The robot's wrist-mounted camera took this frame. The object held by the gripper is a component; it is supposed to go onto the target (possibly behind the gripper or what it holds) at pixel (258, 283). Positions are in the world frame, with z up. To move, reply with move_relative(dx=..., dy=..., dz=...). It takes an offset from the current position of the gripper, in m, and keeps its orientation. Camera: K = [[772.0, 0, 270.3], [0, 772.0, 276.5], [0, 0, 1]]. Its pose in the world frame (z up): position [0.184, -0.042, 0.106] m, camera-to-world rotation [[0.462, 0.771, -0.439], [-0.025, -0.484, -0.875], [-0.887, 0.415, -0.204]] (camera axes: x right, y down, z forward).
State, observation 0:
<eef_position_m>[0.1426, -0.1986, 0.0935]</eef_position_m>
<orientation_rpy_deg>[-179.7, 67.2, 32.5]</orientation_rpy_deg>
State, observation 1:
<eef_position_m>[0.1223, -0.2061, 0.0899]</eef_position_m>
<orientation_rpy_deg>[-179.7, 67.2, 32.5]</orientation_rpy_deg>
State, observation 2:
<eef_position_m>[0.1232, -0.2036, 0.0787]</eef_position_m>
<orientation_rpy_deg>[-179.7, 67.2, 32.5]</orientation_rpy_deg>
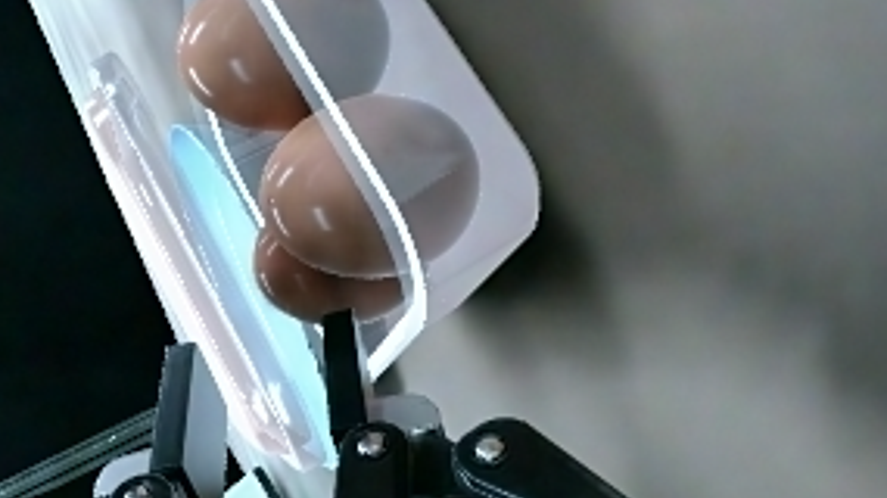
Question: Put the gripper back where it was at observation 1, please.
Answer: move_relative(dx=-0.0009, dy=-0.0025, dz=0.0112)

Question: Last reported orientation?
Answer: [-179.7, 67.2, 32.5]
